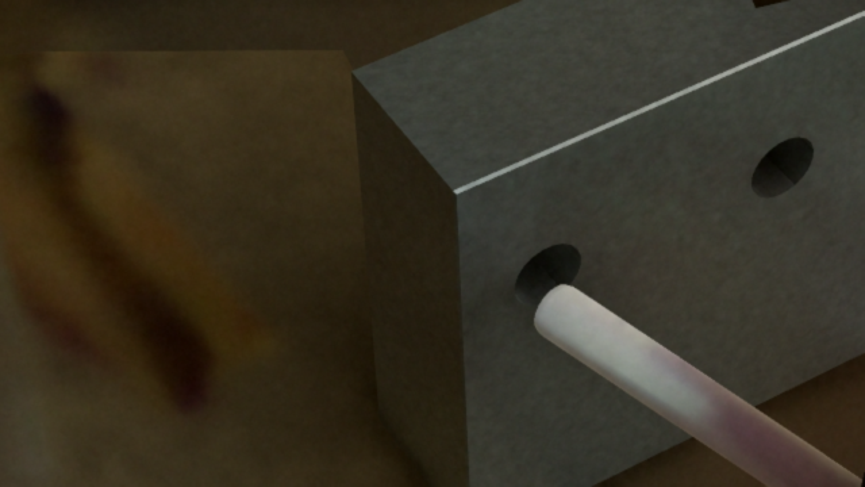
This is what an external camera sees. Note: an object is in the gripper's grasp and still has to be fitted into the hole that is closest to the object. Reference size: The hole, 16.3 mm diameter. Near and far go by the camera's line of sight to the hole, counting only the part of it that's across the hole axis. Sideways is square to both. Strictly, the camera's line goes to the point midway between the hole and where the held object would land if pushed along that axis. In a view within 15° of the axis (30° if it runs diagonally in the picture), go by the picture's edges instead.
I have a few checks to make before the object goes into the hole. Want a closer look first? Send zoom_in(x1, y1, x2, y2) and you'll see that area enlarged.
zoom_in(420, 117, 790, 487)
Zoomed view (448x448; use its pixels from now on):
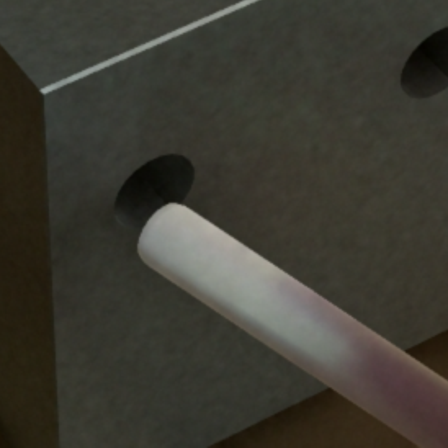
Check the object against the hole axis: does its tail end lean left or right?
right
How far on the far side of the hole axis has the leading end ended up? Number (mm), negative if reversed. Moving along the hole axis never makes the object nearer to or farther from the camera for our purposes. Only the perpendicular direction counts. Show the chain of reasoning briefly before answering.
Leading end at (157, 229), hole at (154, 191)
Gap along the axis ≈ 10.4 mm
Pushed straight in, it lands at (125, 192)
Its miss has a component of 18.6 px toward the camera
Scale that way ≈ 3.43 px/mm
Offset = 18.6 / 3.43 = 5.4 mm
=> -5.4
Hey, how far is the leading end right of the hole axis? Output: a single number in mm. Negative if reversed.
-3.9
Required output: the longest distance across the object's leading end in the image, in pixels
67 px
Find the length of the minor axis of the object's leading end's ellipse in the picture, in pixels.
33 px
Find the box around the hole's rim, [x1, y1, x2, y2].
[113, 154, 194, 228]
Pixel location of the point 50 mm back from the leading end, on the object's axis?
(380, 378)
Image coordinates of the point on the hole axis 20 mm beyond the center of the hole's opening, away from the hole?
(217, 264)
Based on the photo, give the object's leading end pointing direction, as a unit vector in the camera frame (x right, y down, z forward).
[-0.70, -0.47, 0.54]
